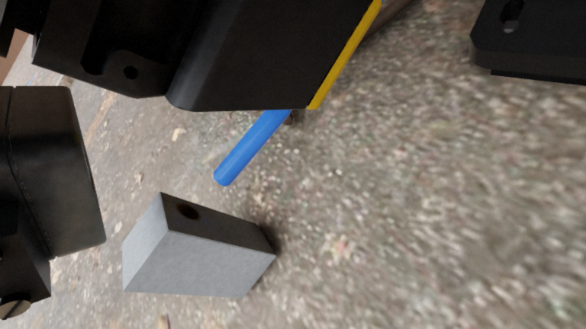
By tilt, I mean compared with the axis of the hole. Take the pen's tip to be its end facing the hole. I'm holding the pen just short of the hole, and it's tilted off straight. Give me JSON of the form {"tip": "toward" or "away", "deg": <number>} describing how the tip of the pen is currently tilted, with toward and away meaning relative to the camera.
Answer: {"tip": "toward", "deg": 2}
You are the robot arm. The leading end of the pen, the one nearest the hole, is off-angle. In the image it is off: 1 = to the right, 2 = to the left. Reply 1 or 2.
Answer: 2
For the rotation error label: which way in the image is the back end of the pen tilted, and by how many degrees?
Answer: Right, 3°
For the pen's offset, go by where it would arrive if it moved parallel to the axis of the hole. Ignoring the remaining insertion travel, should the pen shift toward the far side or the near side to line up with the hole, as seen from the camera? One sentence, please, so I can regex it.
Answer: It should shift toward the near side.
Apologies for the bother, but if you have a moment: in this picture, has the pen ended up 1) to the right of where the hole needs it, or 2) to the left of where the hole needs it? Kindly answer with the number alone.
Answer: 1
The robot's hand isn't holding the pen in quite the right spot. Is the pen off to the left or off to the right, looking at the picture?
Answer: It's off to the right.
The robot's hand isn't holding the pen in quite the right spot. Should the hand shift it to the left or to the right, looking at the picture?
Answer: It should shift it to the left.
